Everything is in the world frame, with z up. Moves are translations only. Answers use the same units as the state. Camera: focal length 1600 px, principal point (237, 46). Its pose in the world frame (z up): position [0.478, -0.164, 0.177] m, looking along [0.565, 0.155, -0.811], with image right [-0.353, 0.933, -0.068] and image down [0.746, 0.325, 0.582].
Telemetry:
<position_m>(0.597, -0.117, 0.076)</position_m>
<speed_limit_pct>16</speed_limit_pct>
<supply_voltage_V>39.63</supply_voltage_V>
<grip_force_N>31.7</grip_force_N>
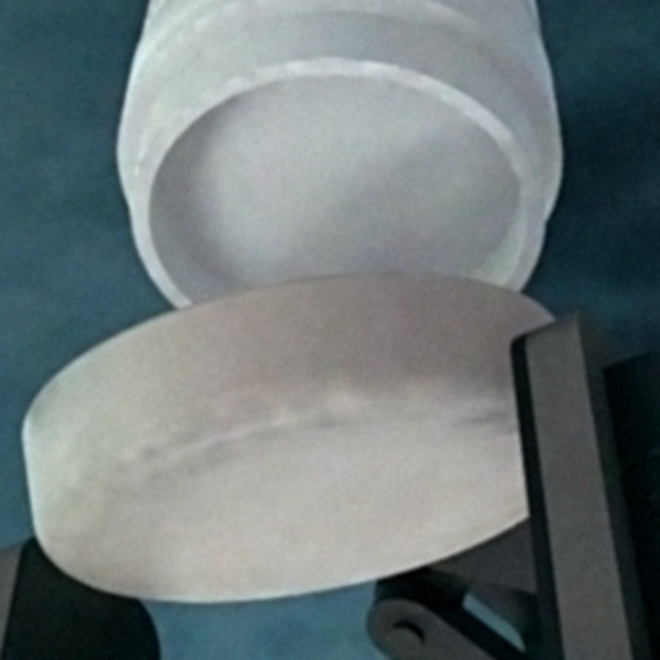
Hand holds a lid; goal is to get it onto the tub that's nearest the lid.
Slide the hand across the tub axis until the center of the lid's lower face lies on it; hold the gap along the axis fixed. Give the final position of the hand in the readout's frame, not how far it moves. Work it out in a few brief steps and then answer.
Now at (0.597, -0.117, 0.076)
Move by (-0.010, 0.000, 0.000)
x: 0.597 - 0.010 = 0.587
y: -0.117 + 0.000 = -0.117
z: 0.076 + 0.000 = 0.076
=> (0.587, -0.117, 0.076)
